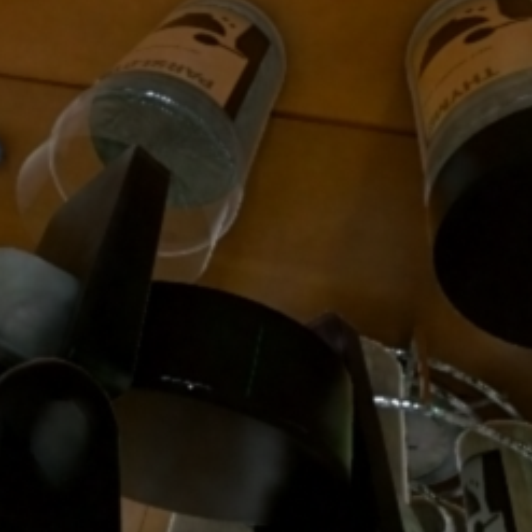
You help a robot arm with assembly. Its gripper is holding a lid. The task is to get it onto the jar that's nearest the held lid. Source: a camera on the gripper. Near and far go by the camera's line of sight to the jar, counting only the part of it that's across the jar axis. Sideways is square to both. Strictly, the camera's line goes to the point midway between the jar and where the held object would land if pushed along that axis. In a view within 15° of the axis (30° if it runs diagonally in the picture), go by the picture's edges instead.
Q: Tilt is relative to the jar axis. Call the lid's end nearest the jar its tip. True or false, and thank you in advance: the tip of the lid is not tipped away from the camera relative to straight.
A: True
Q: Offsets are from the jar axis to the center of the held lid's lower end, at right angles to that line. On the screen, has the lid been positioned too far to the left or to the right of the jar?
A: It has been positioned too far to the right.
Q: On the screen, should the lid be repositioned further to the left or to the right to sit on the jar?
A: It should be repositioned further to the left.
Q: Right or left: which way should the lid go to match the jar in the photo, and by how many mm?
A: Left, 23.8 mm
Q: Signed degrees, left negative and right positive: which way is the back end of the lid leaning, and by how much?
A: +5°
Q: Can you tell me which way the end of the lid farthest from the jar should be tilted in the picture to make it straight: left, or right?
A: Left
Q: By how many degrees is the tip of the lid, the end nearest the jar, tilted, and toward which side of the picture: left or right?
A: 5° to the left
